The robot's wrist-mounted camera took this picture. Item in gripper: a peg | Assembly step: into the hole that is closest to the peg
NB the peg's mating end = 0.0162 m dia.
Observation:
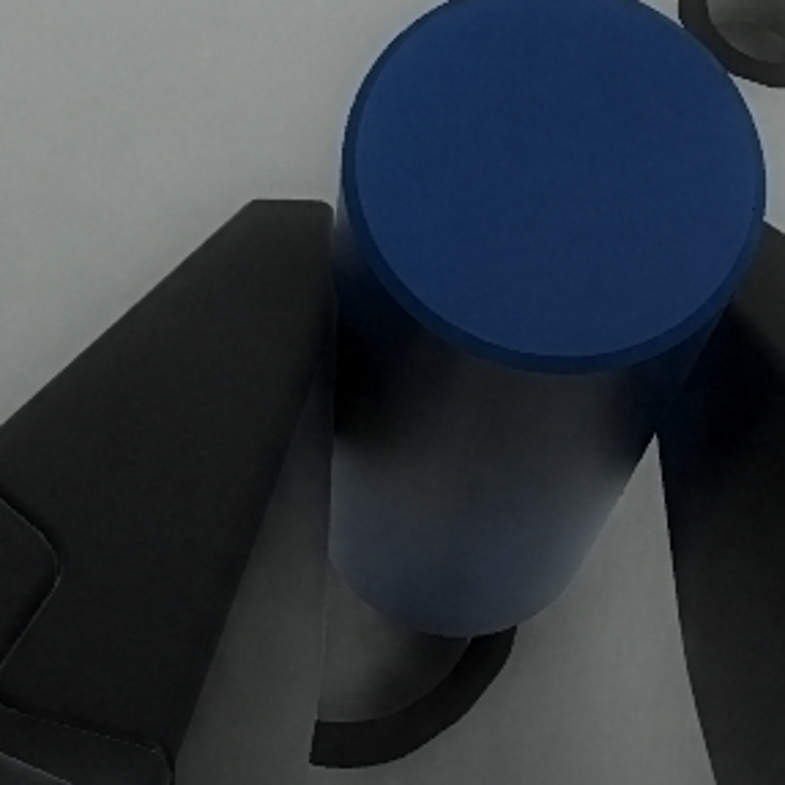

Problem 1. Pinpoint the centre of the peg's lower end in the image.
(454,492)
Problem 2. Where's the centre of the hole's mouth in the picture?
(337,573)
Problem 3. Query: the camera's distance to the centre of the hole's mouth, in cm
14.2 cm
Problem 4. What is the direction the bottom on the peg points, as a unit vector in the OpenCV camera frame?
[0.00, 0.46, 0.89]
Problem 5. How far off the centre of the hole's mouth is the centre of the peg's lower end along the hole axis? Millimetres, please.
7.5 mm
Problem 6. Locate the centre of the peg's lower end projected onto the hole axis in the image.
(344,534)
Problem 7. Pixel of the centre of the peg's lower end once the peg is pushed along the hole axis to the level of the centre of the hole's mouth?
(442,533)
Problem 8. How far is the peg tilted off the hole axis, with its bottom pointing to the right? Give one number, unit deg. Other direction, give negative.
0
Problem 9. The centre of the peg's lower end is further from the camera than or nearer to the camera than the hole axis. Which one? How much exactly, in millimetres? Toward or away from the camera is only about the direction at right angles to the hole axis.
further, 3.9 mm
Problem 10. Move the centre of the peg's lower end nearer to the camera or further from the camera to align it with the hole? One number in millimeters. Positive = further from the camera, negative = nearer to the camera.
-3.9
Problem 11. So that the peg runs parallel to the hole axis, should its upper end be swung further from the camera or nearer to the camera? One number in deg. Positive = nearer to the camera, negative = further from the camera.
-4
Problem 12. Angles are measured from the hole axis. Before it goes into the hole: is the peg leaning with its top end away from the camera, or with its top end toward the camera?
toward
